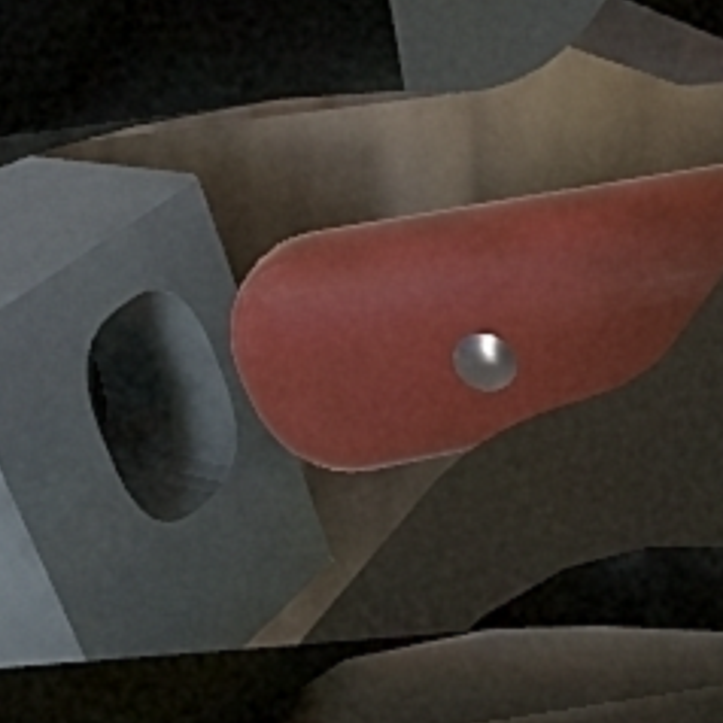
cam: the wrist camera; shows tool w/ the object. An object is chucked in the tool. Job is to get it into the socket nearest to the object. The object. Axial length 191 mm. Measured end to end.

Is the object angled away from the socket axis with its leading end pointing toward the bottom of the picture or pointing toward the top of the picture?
down
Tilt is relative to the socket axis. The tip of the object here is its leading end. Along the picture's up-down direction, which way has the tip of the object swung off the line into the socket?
Downward
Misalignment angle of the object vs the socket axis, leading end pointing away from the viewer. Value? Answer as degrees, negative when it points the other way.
-14
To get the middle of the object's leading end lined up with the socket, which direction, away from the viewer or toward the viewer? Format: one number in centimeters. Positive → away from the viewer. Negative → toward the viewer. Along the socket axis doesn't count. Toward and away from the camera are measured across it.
+0.3
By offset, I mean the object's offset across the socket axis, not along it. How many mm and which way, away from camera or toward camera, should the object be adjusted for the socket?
3 mm away from the camera.
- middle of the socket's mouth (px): [165, 407]
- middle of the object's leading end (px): [253, 367]
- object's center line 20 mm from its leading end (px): [519, 320]
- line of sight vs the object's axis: 61 degrees
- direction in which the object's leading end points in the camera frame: [-0.96, 0.18, 0.22]
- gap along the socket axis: 1.0 cm
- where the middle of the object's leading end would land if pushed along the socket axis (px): [151, 349]
